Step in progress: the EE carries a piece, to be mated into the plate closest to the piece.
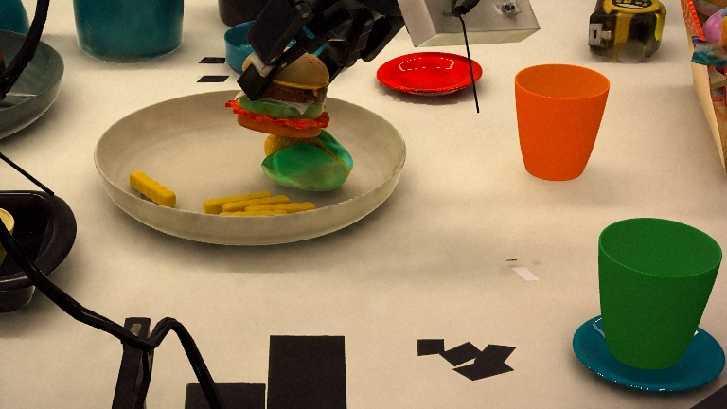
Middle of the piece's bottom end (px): [278, 128]
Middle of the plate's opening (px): [251, 146]
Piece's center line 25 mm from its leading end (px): [282, 97]
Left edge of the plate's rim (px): [96, 148]
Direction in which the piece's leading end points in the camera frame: [-0.14, 0.96, 0.23]
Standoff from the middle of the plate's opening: 21 mm
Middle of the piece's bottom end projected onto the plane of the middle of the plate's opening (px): [278, 152]
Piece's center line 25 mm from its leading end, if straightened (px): [278, 98]

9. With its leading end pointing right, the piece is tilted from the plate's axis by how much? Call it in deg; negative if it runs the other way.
-8

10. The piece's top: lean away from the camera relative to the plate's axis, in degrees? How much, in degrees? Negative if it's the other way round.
12

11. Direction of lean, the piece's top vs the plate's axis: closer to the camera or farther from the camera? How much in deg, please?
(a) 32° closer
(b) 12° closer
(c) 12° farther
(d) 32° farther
c

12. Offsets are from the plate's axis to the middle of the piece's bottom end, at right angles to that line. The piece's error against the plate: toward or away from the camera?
Toward

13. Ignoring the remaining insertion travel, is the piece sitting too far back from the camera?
No.
